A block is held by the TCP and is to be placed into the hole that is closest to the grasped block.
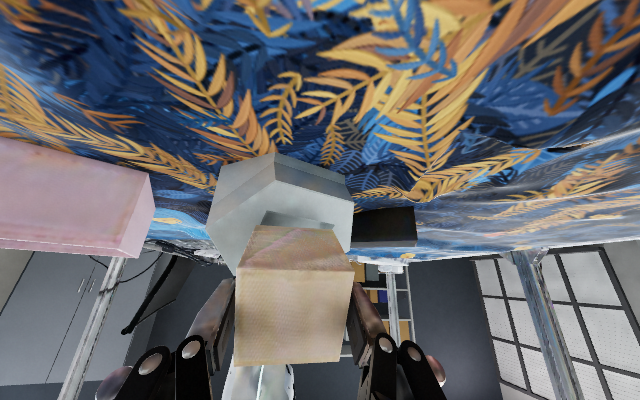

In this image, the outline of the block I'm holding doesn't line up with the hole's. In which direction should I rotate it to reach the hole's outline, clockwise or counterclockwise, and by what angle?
Clockwise, 16.1°.
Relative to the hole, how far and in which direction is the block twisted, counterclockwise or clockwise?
It's twisted 16.1° counterclockwise.
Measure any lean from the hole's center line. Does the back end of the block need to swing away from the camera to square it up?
Yes
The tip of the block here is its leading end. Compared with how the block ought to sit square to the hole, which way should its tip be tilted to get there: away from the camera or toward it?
Toward it
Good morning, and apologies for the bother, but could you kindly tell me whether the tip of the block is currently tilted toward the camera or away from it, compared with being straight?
Away
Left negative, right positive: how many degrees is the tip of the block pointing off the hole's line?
3.4°
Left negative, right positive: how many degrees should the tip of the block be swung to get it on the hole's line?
-3.4°
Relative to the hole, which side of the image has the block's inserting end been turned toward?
Right
